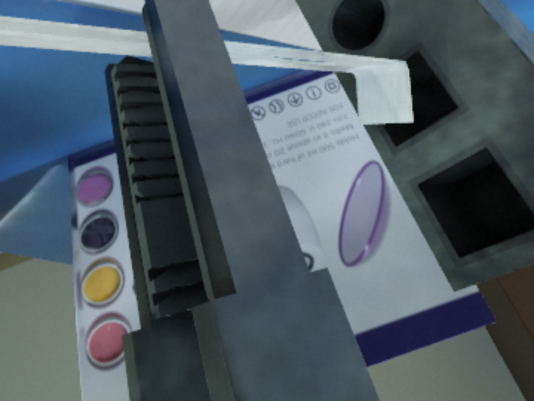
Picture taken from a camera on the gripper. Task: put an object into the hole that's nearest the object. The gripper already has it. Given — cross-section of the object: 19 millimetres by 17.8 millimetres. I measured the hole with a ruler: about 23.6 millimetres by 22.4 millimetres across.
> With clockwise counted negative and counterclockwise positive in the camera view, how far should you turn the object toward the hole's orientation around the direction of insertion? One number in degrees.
+30°

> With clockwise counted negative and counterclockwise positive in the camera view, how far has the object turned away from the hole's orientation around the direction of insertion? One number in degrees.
-30°

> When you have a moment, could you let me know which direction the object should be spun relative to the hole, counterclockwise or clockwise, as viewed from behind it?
Counterclockwise

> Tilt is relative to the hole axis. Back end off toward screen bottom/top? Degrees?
Toward screen bottom, 5°

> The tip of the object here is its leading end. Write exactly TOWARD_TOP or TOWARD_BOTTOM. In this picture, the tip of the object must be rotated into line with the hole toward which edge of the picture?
TOWARD_BOTTOM

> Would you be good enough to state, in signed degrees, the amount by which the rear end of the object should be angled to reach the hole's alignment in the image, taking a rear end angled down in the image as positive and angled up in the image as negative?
-5°

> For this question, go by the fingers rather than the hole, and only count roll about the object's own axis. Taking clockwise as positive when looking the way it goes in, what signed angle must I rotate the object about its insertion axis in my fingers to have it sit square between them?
-26°

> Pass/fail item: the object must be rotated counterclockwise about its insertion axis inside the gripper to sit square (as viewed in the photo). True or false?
True

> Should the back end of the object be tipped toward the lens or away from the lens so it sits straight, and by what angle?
Toward the lens, 6°

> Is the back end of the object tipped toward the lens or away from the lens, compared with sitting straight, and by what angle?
Away from the lens, 6°
